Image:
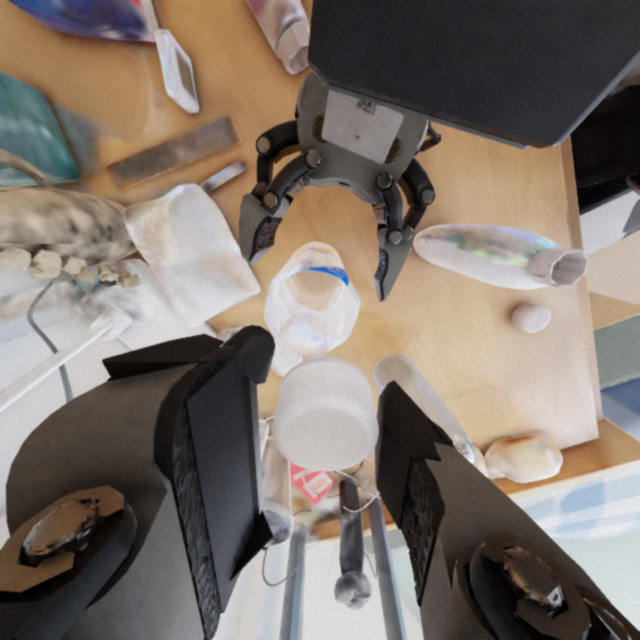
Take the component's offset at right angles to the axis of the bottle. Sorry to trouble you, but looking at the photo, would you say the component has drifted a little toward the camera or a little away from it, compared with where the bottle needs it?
toward
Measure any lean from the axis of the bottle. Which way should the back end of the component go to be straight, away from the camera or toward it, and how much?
Toward the camera, 4 degrees.
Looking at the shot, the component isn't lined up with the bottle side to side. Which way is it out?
Right
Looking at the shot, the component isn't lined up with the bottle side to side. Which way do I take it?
Left
